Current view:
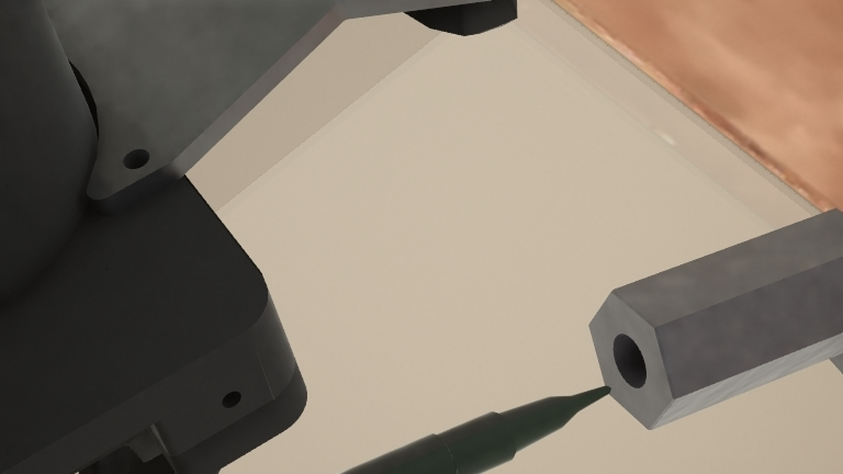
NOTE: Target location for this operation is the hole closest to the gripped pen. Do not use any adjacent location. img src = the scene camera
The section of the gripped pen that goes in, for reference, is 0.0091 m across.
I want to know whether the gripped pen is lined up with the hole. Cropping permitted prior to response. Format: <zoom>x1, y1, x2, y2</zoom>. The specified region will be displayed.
<zoom>440, 194, 720, 474</zoom>
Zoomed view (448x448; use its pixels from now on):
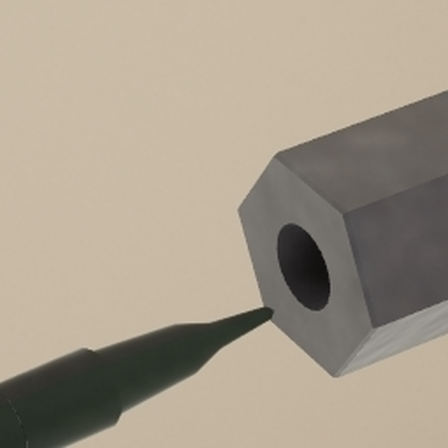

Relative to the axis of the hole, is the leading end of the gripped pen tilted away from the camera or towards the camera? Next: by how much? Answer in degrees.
Towards, 3°

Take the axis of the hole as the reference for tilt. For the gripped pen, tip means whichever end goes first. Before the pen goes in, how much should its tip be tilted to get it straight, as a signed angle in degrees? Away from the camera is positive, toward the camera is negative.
+3°

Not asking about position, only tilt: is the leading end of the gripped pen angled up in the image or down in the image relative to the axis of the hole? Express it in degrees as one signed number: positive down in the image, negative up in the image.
-2

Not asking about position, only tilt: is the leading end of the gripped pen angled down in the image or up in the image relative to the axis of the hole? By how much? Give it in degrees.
Up, 2°

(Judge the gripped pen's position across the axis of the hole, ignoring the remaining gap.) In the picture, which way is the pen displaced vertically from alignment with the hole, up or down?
Down

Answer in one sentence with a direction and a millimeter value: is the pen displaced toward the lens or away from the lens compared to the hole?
It is displaced 3 mm toward the lens.
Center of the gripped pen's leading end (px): [275, 309]
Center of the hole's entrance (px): [303, 267]
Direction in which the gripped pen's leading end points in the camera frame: [0.87, -0.34, 0.37]
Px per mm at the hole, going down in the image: 9.0
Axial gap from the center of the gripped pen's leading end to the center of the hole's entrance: 7 mm
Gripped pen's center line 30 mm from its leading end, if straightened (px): [42, 400]
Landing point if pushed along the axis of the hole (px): [324, 290]
